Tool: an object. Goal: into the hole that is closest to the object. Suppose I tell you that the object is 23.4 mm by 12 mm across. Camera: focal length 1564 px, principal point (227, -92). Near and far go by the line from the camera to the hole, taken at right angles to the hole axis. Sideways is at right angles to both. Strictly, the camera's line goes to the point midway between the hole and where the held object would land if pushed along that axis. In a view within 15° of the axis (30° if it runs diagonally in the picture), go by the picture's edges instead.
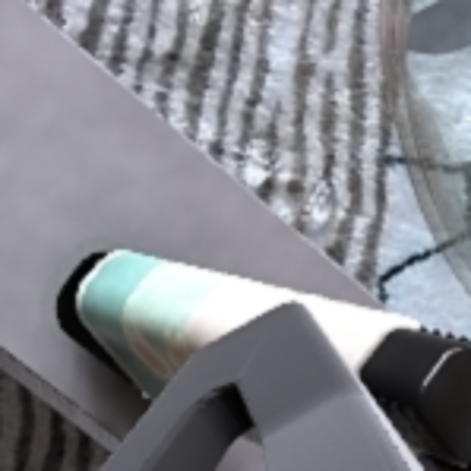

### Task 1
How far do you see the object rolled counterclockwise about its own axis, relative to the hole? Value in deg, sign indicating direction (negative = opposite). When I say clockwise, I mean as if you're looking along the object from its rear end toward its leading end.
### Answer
-9
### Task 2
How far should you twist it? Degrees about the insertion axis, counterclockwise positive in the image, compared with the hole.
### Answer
+9
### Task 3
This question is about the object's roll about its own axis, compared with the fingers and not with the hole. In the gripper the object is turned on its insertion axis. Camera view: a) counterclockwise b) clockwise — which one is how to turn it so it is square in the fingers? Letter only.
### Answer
b
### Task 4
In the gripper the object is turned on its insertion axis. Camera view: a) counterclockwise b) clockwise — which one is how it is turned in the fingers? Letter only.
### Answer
a
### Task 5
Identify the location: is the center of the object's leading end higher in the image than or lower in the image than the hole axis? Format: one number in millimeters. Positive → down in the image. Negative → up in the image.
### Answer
-0.3
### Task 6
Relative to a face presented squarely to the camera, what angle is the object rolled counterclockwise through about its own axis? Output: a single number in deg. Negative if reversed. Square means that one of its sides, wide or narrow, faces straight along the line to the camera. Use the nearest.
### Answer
-27
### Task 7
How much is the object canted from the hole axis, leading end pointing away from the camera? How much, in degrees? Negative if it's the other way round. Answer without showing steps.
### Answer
-5
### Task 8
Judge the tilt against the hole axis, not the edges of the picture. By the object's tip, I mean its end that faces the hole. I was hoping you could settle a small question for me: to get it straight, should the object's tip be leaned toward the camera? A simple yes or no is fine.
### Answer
No
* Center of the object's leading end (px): (142, 327)
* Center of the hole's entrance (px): (134, 327)
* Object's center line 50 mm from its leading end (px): (339, 391)
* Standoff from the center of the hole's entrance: 1.8 mm
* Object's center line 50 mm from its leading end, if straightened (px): (305, 384)
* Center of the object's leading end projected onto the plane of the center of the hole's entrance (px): (137, 325)
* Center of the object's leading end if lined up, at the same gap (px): (139, 328)
